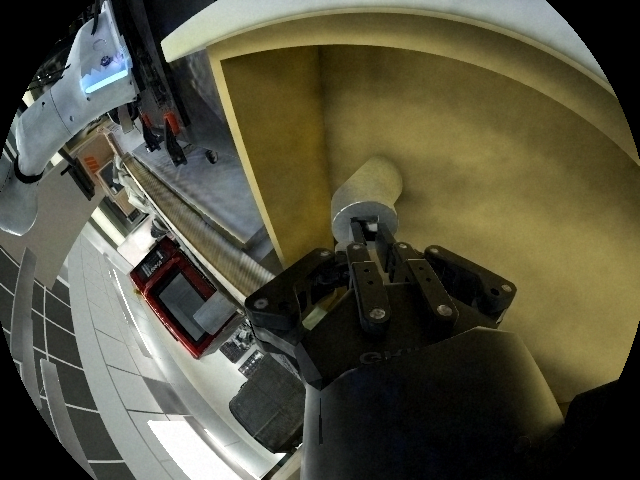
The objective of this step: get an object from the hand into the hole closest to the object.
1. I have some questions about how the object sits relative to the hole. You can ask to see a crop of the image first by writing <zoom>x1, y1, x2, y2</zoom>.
<zoom>320, 180, 420, 280</zoom>
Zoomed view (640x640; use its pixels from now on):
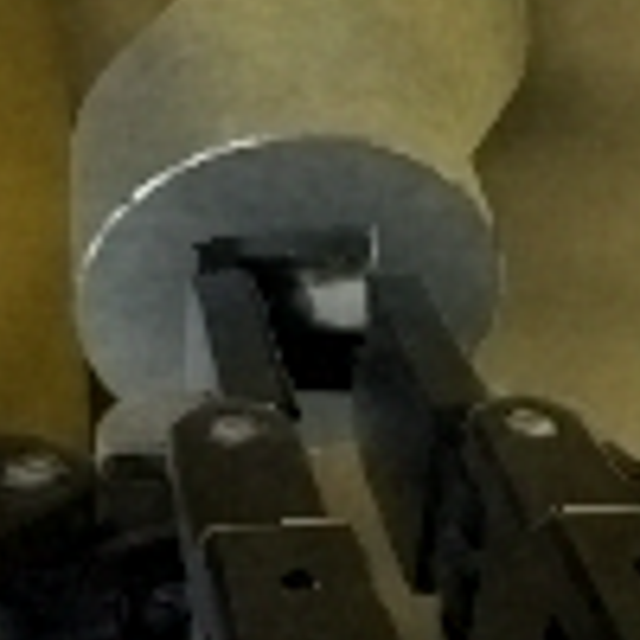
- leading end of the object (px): (299, 322)
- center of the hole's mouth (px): (292, 310)
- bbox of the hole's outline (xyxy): [194, 221, 381, 390]
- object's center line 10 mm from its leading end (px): (308, 377)
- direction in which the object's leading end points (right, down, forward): [0.05, -0.67, 0.74]
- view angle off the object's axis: 40.4 deg
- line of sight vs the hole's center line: 44.2 deg
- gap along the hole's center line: 4.1 mm
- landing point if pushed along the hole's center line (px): (295, 299)
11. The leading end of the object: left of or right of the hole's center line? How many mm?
right, 0.6 mm
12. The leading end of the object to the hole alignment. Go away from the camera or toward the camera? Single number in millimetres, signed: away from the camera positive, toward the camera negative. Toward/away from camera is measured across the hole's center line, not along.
+1.8
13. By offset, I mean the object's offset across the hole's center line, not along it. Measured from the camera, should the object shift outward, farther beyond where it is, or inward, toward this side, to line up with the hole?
Outward
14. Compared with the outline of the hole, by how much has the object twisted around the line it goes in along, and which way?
Clockwise, 8.8°.
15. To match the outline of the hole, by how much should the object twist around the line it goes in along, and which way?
Anticlockwise, 8.8°.
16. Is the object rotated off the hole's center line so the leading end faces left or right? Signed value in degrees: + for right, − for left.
+0.3
